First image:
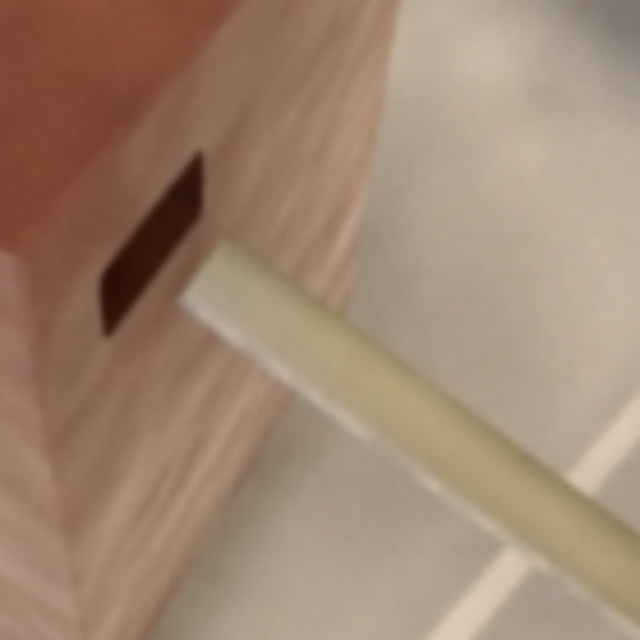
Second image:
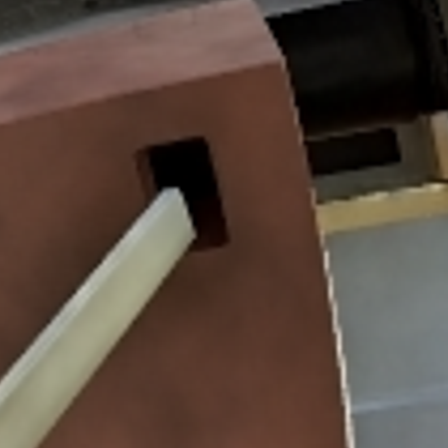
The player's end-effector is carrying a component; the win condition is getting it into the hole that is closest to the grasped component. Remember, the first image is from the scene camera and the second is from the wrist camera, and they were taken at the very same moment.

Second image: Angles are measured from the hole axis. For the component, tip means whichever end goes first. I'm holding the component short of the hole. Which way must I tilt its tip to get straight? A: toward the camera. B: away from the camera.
B
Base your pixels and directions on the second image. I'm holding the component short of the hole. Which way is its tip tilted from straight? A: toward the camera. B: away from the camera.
A
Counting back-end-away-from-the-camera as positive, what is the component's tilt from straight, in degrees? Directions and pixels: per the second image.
8 degrees
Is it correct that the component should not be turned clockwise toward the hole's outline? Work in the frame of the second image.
No
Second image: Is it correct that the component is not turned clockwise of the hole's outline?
Yes
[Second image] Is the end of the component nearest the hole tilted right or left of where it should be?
right
